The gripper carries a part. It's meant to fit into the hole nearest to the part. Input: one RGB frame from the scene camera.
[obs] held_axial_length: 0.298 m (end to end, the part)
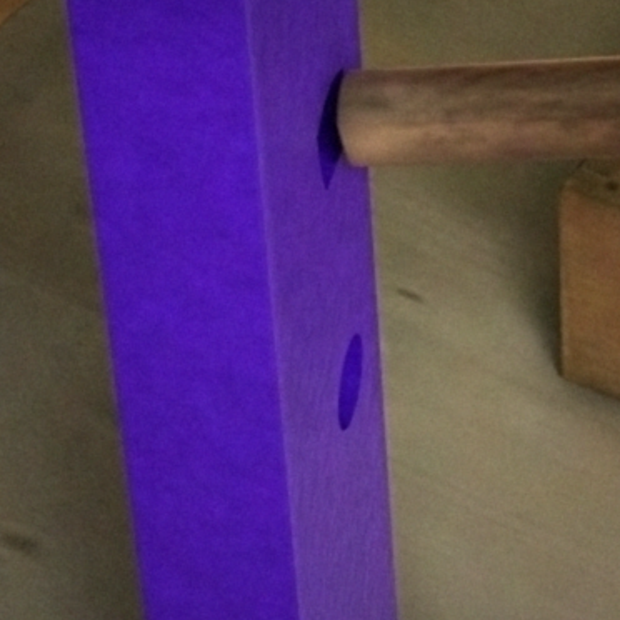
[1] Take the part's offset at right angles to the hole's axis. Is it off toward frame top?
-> Yes

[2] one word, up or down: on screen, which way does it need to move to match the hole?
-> down

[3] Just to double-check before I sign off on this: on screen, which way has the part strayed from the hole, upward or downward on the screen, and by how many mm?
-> Upward, 2 mm

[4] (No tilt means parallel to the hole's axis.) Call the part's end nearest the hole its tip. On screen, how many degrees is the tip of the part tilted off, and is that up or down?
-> 9°, down
